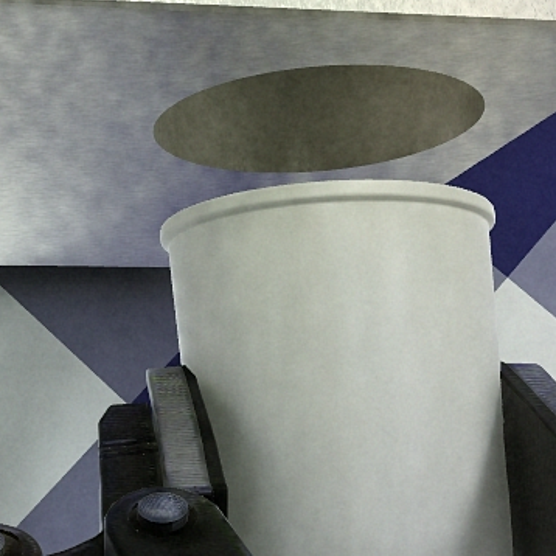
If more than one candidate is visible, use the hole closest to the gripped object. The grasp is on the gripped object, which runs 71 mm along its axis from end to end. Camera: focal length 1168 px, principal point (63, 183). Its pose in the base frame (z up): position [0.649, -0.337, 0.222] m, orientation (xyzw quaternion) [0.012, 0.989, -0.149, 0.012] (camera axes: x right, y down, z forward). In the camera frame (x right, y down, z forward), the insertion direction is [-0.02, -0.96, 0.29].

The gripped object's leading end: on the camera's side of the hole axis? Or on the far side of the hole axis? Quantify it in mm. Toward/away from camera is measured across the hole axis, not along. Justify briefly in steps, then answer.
Leading end at (322, 222), hole at (315, 125)
Gap along the axis ≈ 16.3 mm
Pushed straight in, it lands at (313, 115)
Its miss has a component of 10.4 px towards the camera
Scale that way ≈ 2.26 px/mm
Offset = 10.4 / 2.26 = 4.6 mm
=> camera's side, 4.6 mm

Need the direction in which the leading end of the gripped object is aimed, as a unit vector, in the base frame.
[0.00, -1.00, 0.01]

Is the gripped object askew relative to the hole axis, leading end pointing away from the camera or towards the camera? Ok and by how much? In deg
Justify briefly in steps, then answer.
If it were straight, the gripped object would be seen about 75° from end-on
It's seen about 76° from end-on
Its tail end leans 76 - 75 = 1° away from the camera, so its leading end points towards the camera
=> towards, 1°

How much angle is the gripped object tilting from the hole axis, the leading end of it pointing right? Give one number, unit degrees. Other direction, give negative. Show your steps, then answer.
Leading end at (322, 222)
30 mm back along its center line: (341, 439)
If it were straight, that would be at (342, 438)
The difference has a component of 0.4 px left
At about 7.63 px/mm, that's 0.4 / 7.63 = 0.1 mm
Its tail end leans asin(0.1 / 30) = 0° that way
=> 0

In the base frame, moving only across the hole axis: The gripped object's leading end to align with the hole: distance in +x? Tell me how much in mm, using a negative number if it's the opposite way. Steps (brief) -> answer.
Move right ≈ 0.1 mm, along [-0.98, 0.00, 0.20]
Move away from the camera ≈ 4.6 mm, along [-0.20, 0.00, -0.98]
x: 0.1 × -0.98 + 4.6 × -0.2 = -1.0 mm
=> -1.0

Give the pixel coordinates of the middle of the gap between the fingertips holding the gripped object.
(332, 419)

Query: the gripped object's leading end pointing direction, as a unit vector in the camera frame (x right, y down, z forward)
[-0.02, -0.96, 0.28]

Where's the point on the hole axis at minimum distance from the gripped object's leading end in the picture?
(324, 230)

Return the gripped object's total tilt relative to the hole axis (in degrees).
1°
